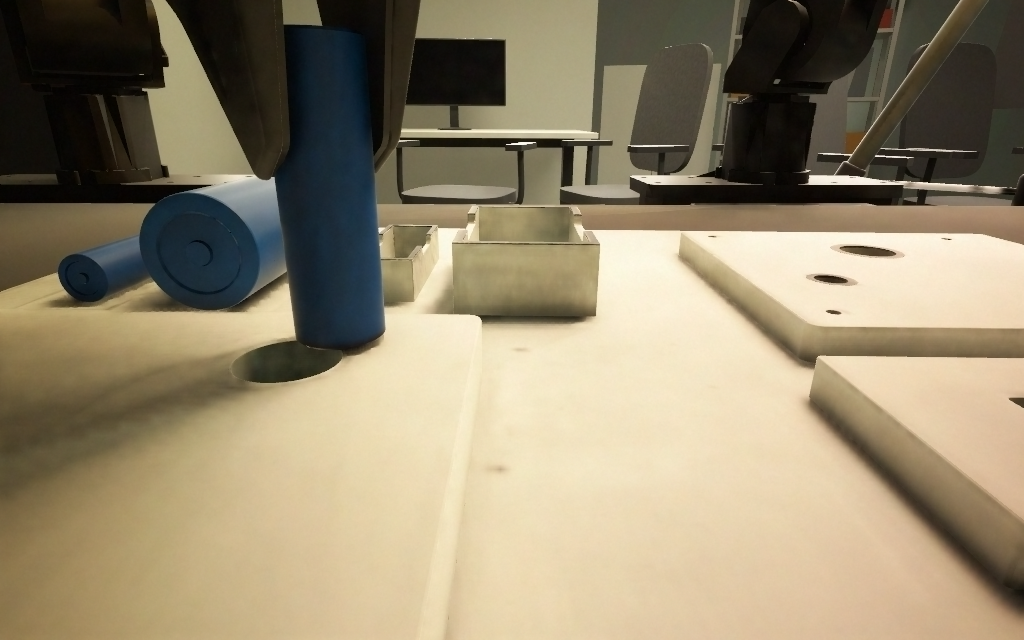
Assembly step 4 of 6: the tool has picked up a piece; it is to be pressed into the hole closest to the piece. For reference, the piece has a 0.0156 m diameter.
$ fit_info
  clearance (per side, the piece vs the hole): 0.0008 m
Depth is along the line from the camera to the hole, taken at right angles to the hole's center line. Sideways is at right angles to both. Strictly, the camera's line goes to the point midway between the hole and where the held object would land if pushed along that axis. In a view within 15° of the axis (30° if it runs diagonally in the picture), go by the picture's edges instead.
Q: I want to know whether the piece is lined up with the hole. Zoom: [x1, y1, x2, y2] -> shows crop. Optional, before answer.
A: [100, 40, 540, 480]
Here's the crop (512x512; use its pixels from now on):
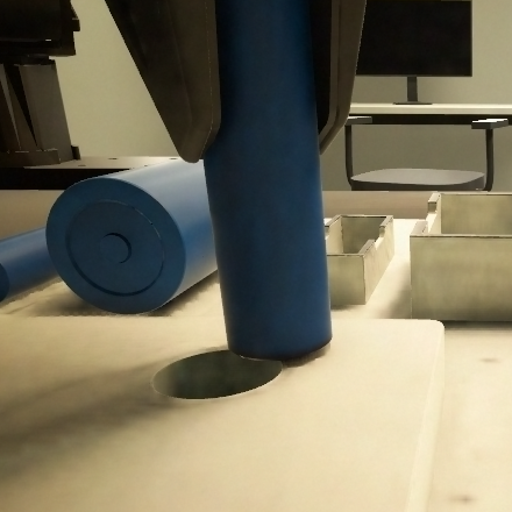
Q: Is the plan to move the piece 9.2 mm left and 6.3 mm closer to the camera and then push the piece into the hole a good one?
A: Yes. It's already straight, so go ahead.
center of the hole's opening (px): (219, 371)
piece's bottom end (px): (281, 342)
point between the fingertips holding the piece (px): (274, 140)
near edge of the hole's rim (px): (219, 396)
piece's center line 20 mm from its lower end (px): (268, 213)
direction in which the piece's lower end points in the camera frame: [-0.01, 0.93, 0.36]
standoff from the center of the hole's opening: 1.0 mm
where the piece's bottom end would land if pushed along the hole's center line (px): (282, 348)
